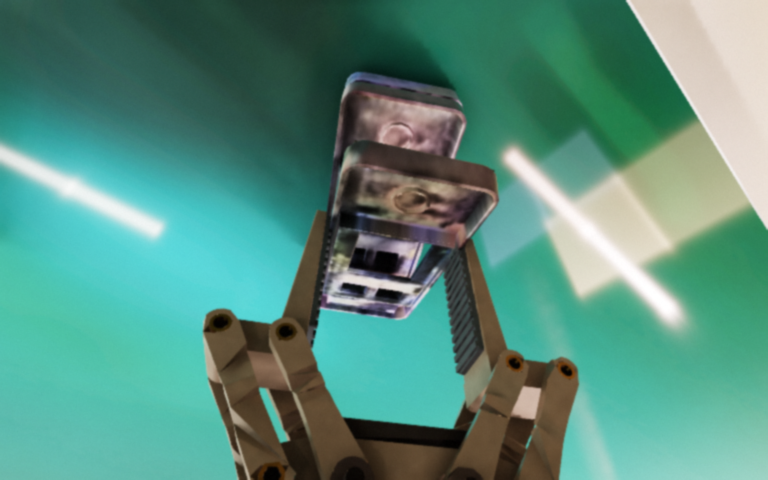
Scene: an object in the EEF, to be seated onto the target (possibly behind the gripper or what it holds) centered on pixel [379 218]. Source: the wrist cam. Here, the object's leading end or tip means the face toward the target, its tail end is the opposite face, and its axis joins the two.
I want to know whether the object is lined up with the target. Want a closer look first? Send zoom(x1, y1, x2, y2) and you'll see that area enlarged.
zoom(180, 0, 650, 470)
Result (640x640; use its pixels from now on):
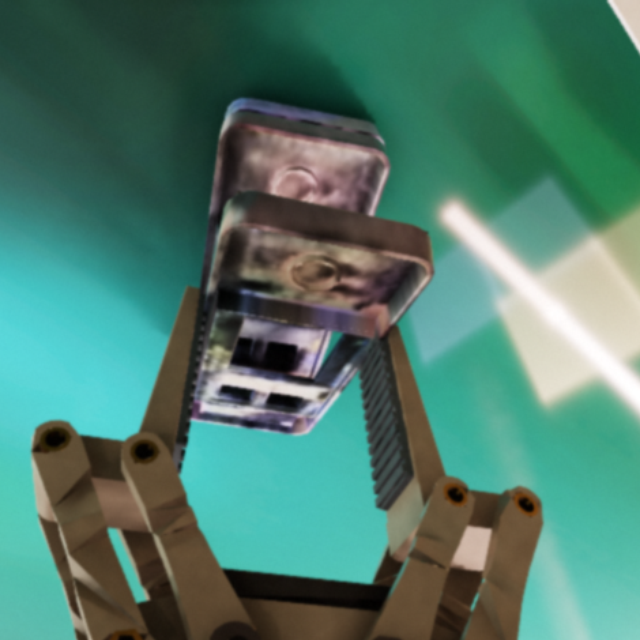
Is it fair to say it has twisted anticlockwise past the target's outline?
No
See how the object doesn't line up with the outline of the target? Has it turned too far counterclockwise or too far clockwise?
clockwise
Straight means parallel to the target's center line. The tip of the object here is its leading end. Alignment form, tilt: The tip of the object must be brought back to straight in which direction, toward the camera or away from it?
The tip must be brought back 16° away from the camera.
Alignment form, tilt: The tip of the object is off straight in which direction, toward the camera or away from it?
The tip is off straight by 16° toward the camera.
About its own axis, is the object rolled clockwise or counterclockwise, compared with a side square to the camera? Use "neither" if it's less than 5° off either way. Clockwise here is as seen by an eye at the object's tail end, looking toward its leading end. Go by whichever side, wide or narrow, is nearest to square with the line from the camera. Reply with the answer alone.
clockwise
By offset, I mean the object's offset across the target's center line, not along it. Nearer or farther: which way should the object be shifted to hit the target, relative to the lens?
Farther
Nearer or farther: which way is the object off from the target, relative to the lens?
Nearer
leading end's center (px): (279, 331)
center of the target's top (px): (272, 296)
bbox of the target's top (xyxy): [184, 118, 398, 411]
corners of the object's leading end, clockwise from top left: (230, 182), (439, 227), (306, 412), (185, 393)
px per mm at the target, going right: 2.6
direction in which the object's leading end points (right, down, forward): [0.06, -0.85, 0.53]
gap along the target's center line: 24 mm
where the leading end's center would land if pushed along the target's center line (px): (279, 289)
